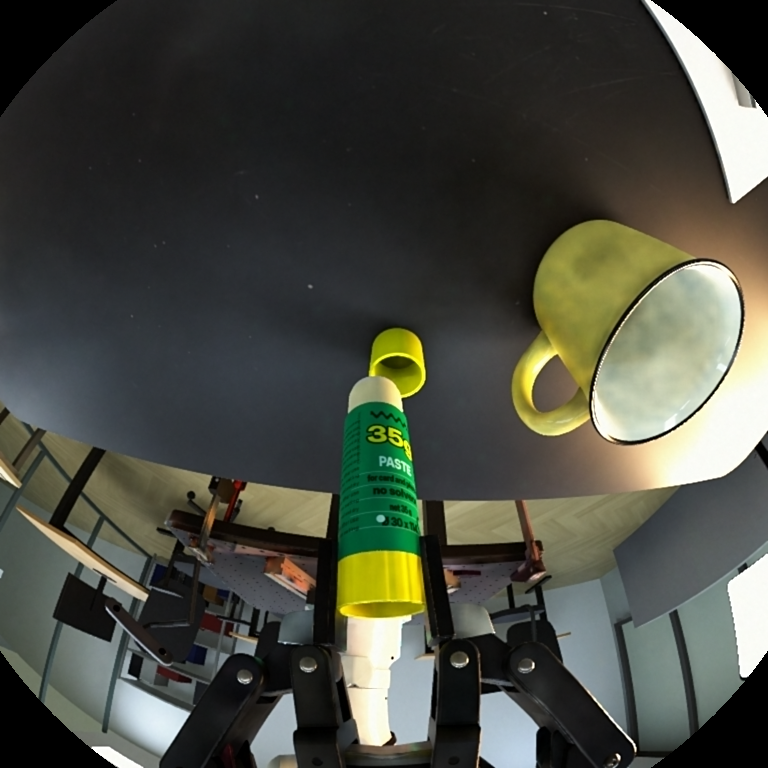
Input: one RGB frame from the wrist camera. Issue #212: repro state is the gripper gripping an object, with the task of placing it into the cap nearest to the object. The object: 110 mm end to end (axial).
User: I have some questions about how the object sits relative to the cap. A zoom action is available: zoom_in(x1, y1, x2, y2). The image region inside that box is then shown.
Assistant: zoom_in(230, 300, 530, 600)
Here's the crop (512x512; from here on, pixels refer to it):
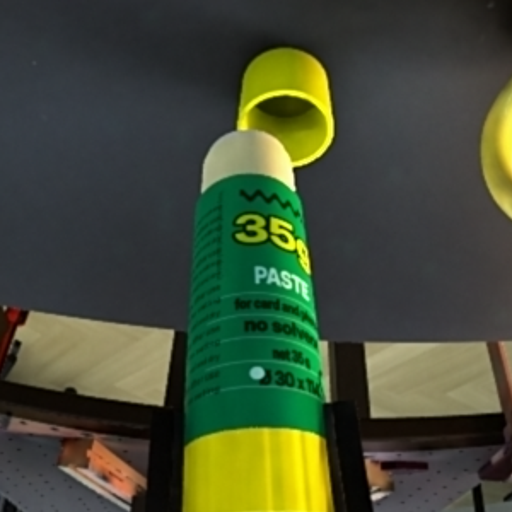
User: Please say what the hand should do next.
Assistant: Swing the object's tail end 4° left, pivoting on its leading end. Shift the object 11.7 mm right and 5.5 mm towards the camera. Then slide it straight in.
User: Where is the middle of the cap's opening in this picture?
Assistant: [285, 130]
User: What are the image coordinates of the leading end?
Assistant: [247, 160]
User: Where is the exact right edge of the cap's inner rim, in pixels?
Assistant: [328, 132]
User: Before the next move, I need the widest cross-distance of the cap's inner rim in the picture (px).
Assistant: 86 px
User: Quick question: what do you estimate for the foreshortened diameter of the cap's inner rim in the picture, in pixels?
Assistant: 68 px
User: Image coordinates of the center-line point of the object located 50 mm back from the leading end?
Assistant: [251, 287]
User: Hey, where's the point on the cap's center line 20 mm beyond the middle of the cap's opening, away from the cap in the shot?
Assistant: [285, 172]
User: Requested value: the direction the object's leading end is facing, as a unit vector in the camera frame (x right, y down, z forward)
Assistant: [-0.04, -0.61, 0.79]
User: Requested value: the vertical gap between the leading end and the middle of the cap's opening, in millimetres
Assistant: 8.8 mm
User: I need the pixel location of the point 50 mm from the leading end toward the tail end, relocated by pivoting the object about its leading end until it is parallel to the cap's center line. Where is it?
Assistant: [237, 290]
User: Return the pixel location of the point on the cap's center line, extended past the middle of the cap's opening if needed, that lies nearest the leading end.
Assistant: [285, 147]
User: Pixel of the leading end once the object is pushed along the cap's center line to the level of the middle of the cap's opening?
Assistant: [248, 142]
